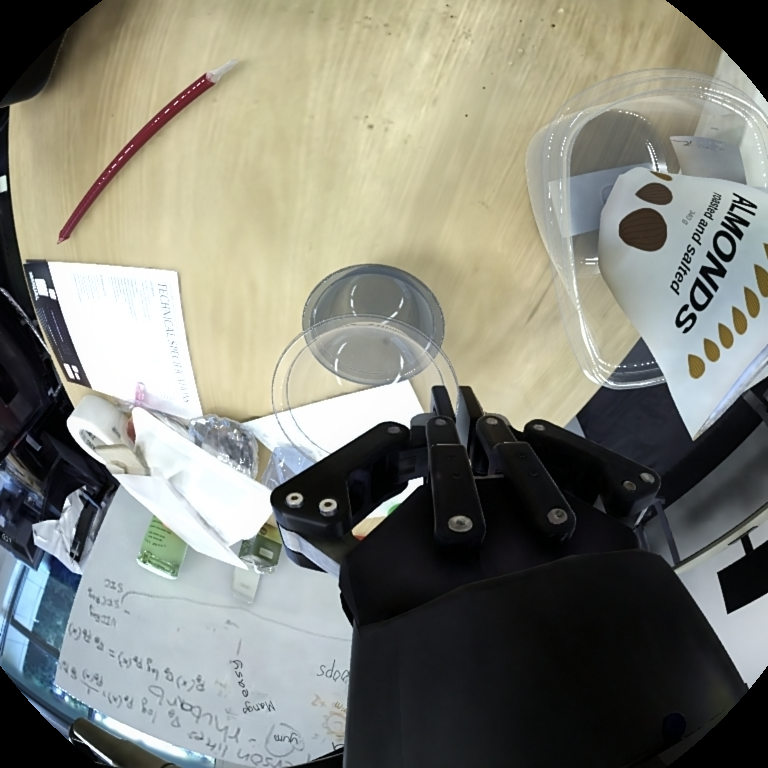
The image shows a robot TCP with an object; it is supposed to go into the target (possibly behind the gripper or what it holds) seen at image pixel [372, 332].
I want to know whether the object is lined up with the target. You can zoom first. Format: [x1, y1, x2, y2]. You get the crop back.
[210, 190, 500, 480]
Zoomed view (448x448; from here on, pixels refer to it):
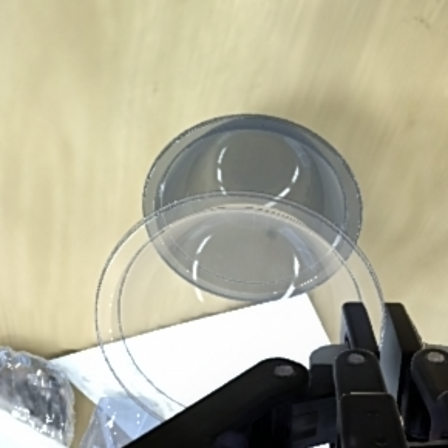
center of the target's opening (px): [250, 220]
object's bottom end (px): [247, 269]
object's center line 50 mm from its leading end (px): [237, 332]
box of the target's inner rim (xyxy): [154, 130, 348, 293]
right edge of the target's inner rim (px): [346, 235]
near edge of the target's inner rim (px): [263, 131]
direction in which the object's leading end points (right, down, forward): [0.03, -0.47, 0.88]
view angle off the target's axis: 34 deg
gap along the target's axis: 19.4 mm
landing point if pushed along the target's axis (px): [251, 242]

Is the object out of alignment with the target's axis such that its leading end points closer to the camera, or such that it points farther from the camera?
farther

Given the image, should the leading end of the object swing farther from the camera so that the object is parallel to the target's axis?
no

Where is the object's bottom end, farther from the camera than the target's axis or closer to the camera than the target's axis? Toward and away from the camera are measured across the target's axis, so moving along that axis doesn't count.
farther

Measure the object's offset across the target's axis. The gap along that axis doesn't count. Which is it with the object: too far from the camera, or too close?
Too far from the camera, 11.7 mm.
